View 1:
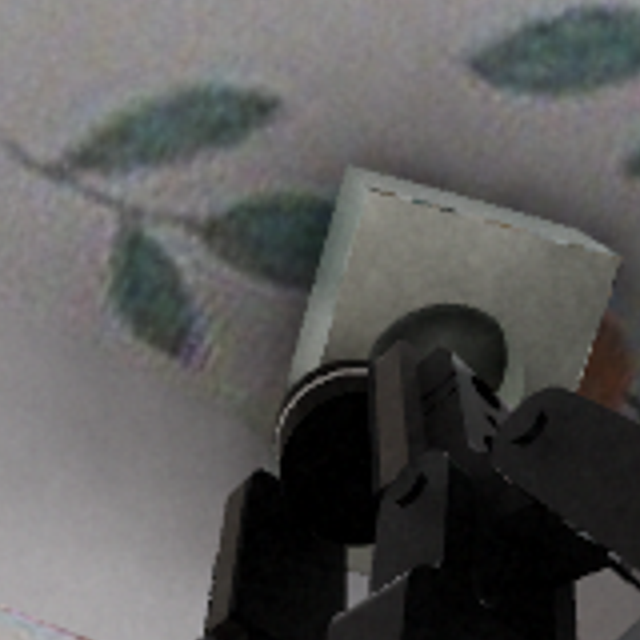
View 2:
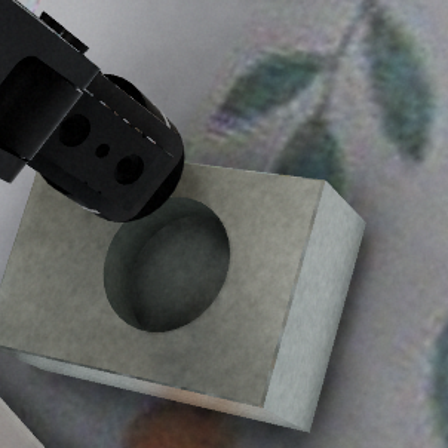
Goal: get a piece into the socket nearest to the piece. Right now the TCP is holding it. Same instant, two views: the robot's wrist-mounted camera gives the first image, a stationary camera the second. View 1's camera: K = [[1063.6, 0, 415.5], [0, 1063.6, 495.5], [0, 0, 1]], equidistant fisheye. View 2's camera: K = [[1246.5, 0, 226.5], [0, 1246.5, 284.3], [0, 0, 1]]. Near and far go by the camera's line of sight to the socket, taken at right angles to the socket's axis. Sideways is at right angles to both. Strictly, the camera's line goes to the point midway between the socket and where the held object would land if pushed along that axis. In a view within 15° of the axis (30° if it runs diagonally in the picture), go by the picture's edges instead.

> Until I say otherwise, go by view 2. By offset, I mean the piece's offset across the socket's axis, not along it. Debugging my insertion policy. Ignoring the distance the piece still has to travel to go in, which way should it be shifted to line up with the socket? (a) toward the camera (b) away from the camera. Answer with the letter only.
a
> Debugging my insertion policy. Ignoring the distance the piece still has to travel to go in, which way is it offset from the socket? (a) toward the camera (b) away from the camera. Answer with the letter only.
b
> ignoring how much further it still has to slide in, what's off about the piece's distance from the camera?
it's too far
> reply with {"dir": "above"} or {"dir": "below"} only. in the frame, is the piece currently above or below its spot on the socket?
{"dir": "above"}
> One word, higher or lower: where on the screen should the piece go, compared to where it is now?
lower
